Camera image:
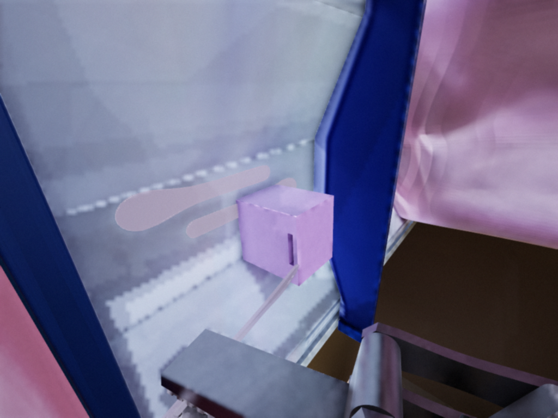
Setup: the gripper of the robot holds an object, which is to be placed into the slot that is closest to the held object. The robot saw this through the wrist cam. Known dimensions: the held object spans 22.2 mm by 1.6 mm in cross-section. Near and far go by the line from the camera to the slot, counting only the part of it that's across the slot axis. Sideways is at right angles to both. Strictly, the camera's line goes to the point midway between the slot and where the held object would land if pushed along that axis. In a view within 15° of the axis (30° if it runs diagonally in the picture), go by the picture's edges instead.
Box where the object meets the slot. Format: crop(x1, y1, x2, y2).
crop(170, 180, 340, 350)
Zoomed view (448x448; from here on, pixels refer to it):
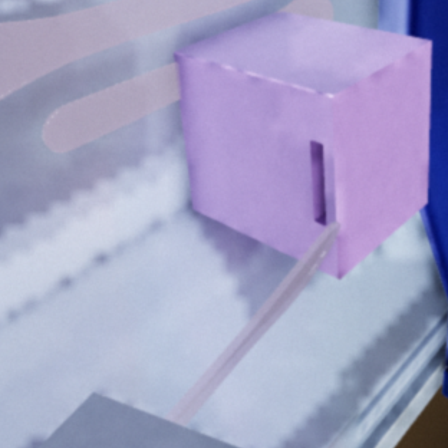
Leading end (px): [332, 238]
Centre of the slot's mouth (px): [318, 183]
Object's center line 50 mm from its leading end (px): [240, 345]
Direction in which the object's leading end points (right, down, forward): [0.43, -0.23, 0.87]
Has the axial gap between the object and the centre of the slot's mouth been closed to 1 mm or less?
Yes
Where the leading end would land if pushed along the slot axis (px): [334, 237]
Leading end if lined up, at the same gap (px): [317, 184]
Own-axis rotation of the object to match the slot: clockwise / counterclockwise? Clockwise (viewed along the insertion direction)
Counterclockwise
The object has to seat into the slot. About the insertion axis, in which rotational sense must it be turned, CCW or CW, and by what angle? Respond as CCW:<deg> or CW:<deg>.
CCW:22
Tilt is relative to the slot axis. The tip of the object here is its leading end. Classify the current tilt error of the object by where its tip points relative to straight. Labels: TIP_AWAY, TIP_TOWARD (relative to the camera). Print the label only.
TIP_AWAY
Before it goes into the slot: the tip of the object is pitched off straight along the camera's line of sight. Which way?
Away from the lens
